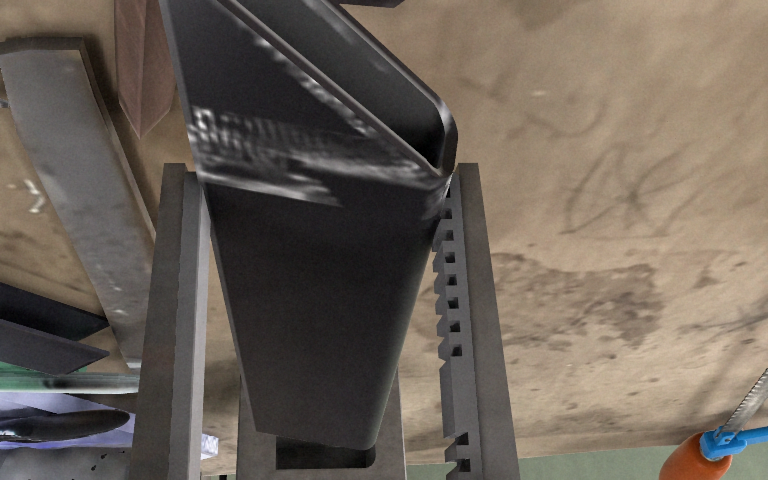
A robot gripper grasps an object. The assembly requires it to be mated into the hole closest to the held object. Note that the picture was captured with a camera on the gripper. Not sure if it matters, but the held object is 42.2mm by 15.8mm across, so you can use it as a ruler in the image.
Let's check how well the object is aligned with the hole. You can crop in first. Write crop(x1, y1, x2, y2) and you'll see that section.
crop(120, 70, 530, 480)
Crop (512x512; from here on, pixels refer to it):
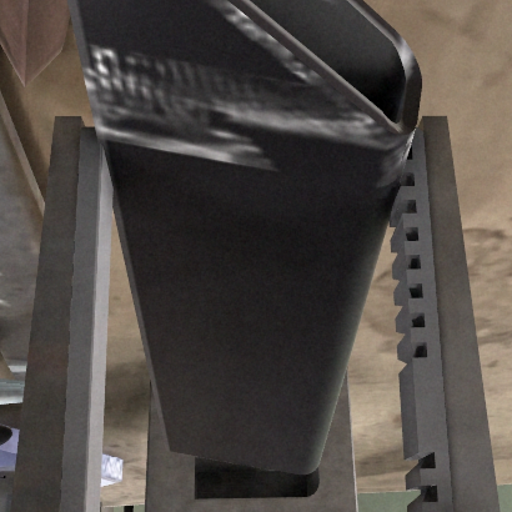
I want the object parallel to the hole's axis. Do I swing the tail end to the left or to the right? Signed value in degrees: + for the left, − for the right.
-4
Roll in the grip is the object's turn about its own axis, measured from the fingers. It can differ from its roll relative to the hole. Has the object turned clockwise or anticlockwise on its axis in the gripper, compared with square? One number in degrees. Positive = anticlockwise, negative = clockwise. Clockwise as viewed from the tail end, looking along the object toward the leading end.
-12
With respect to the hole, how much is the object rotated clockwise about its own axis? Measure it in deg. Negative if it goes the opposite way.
12
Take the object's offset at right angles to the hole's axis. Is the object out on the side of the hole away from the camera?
No
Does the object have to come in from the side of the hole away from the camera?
No
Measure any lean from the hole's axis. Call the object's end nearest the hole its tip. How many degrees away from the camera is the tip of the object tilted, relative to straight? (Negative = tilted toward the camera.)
2°
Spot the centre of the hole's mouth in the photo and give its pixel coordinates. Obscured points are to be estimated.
(257, 473)
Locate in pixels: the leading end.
(247, 436)
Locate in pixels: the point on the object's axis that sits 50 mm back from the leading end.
(250, 371)
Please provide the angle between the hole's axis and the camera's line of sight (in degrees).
16°
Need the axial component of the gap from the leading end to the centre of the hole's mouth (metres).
0.0709 m
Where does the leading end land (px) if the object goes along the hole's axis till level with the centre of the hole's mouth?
(229, 499)
